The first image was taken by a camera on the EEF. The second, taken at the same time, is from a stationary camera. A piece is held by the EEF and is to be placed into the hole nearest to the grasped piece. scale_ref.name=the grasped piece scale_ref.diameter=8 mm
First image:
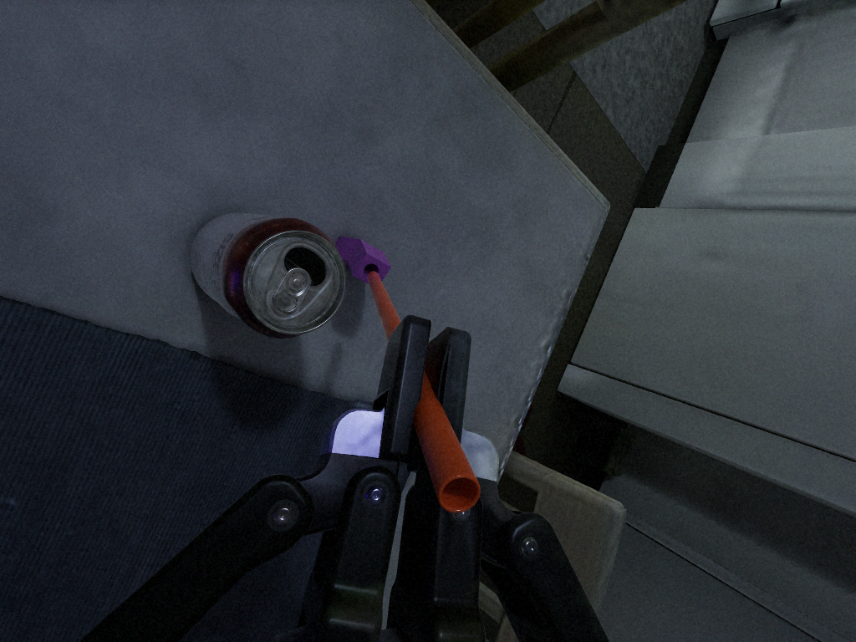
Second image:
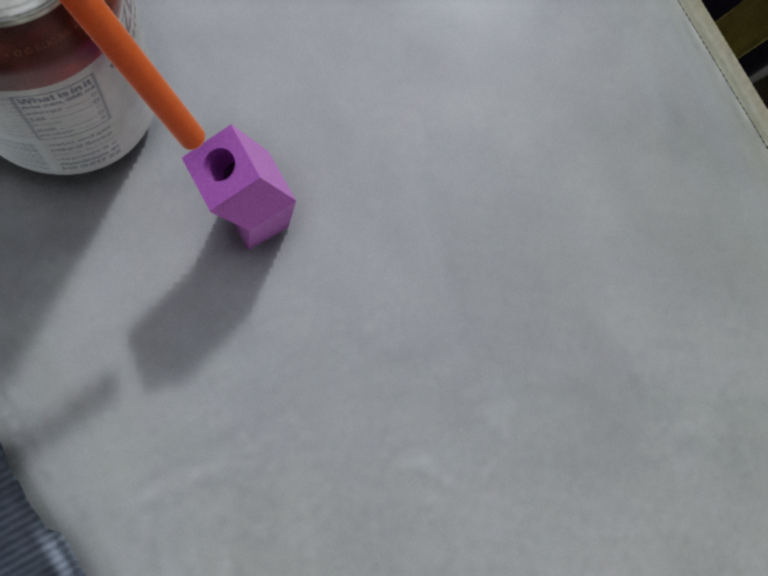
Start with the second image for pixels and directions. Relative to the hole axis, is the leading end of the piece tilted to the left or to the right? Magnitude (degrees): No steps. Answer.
2° left
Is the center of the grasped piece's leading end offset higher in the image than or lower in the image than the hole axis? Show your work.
Leading end at (193, 138), hole at (219, 164)
Gap along the axis ≈ 18.1 mm
Pushed straight in, it lands at (219, 155)
Its miss has a component of 9.7 px toward the top of the picture
Scale that way ≈ 3.11 px/mm
Offset = 9.7 / 3.11 = 3.1 mm
So: Higher
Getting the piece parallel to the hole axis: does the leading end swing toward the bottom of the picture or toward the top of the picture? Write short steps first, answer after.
Leading end at (193, 138)
50 mm back along its center line: (109, 35)
If it were straight, that would be at (99, 79)
The difference has a component of 45.5 px toward the top of the picture
At about 3.96 px/mm, that's 45.5 / 3.96 = 11.5 mm
Its back end leans asin(11.5 / 50) = 13° that way, so its leading end points toward the bottom of the picture
So: Up
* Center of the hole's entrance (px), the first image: (371, 270)
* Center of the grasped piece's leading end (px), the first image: (372, 276)
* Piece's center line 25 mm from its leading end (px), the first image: (375, 283)
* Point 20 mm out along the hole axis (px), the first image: (375, 281)
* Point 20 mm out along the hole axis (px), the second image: (190, 146)
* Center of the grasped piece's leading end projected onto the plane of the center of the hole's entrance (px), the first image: (368, 267)
